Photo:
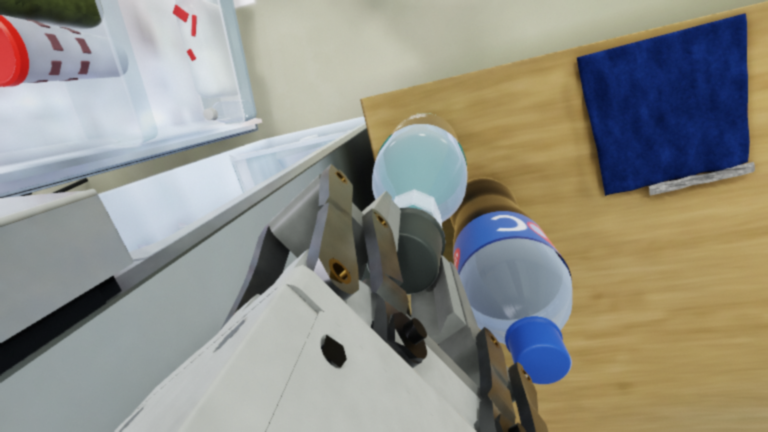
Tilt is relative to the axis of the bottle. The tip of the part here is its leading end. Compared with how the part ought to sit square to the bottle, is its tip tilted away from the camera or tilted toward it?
Toward it
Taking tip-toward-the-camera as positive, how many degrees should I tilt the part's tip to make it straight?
-3 degrees
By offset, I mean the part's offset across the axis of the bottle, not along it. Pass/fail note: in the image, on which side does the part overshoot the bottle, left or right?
Left
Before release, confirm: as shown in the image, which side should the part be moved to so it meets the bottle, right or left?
Right
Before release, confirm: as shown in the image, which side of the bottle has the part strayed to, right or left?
Left
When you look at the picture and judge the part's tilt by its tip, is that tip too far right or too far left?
The tip is too far right.
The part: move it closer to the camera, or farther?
Closer
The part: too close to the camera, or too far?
Too far
